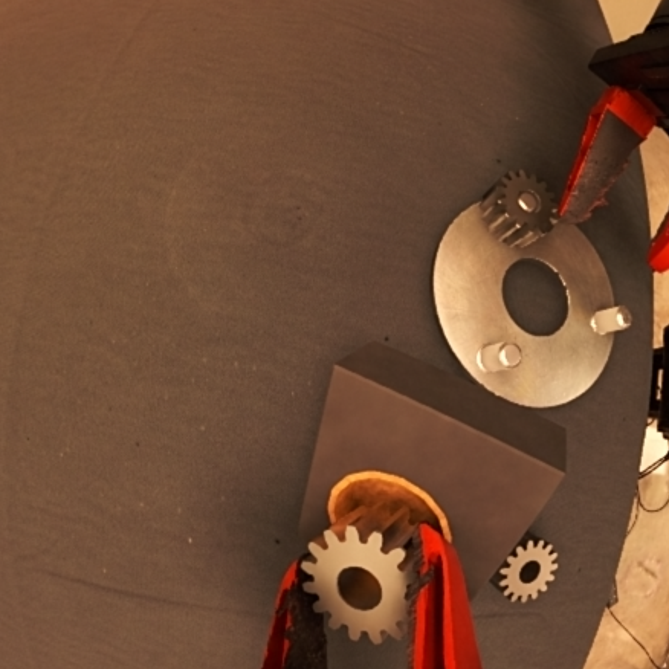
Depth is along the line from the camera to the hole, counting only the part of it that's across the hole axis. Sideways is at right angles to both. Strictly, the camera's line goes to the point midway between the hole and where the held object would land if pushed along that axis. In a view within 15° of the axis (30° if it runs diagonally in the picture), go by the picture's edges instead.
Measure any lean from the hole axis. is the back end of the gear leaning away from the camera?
no
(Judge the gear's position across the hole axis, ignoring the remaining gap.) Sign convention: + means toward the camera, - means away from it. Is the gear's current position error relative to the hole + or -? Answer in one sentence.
The error is -.
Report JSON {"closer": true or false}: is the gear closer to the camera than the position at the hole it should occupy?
{"closer": false}
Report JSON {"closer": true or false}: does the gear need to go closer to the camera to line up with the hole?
{"closer": true}
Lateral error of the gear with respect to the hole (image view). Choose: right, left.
Right
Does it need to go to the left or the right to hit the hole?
left
